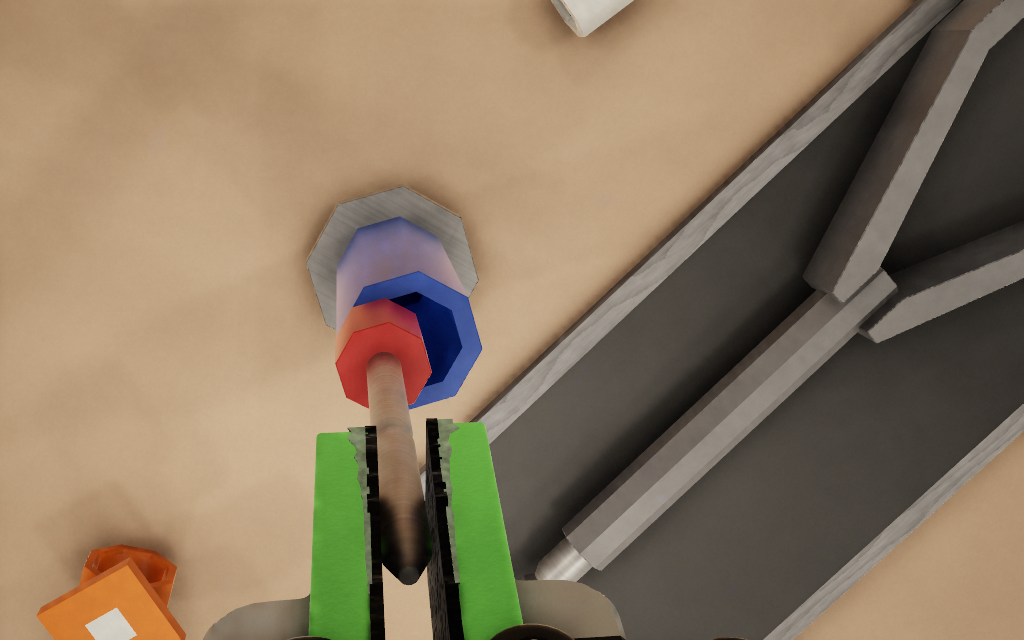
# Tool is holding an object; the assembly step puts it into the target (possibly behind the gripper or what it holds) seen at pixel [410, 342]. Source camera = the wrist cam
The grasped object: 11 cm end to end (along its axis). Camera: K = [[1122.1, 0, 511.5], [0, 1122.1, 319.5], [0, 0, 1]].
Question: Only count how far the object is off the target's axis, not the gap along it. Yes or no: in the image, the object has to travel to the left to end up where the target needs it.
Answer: No
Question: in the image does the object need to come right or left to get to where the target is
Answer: right
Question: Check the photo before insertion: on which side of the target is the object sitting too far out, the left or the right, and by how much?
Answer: The left, 6.3 mm
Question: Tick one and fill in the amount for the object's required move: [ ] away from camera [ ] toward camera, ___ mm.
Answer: Away from camera, 2.0 mm
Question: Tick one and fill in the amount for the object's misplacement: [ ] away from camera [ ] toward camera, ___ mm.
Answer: Toward camera, 2.0 mm
